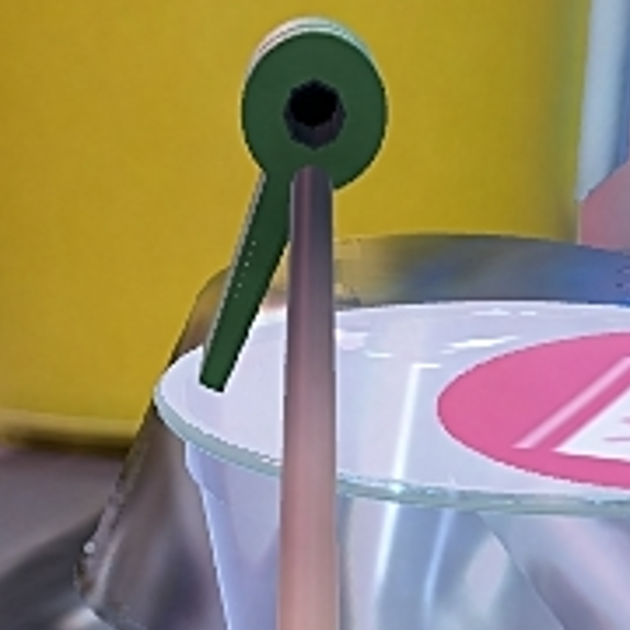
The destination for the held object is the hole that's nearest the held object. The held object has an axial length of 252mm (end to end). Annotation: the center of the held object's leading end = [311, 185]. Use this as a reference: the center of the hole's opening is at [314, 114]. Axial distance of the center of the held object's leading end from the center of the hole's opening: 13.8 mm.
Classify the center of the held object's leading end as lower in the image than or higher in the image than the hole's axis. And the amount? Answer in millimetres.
Lower, 5.5 mm
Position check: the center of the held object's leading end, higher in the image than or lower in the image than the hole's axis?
Lower
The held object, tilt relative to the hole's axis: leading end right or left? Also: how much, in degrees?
Right, 1 degree
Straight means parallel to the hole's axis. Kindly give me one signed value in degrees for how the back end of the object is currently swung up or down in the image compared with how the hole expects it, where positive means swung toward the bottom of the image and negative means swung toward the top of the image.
+20°
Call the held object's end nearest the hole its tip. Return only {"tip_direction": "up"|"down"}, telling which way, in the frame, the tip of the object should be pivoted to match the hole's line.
{"tip_direction": "down"}
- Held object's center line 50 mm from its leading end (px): [309, 452]
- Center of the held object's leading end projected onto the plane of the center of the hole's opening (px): [310, 166]
